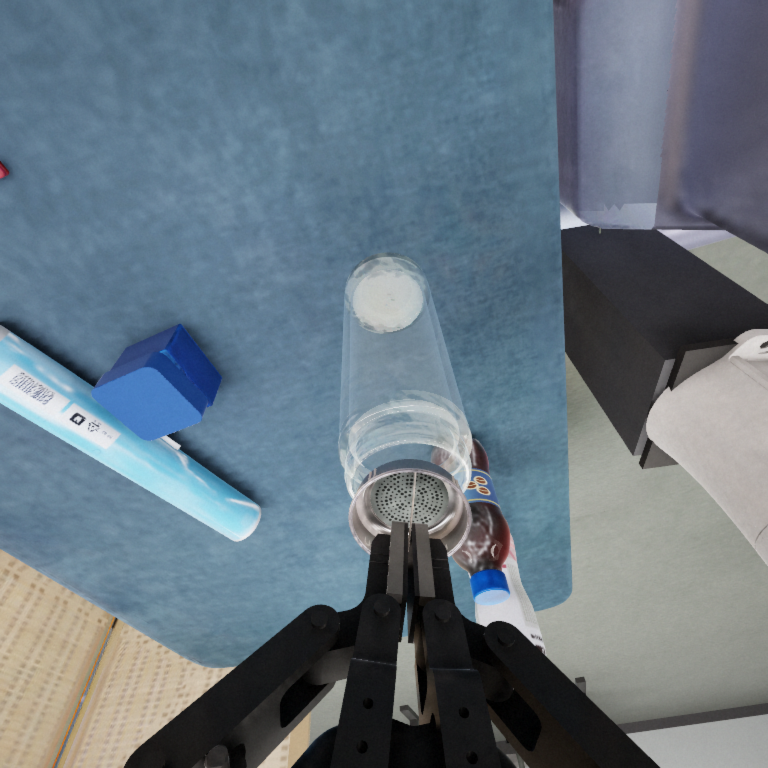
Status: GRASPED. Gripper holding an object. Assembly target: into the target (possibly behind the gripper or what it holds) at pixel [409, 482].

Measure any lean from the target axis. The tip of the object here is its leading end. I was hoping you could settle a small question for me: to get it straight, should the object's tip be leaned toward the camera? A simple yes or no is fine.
Yes
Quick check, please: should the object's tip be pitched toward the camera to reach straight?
Yes
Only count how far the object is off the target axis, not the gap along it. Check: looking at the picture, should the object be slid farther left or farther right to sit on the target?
Farther right
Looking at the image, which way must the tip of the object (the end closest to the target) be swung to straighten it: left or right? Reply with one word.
left
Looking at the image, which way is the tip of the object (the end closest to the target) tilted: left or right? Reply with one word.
right
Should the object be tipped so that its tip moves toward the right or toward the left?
Its tip should move toward the left.
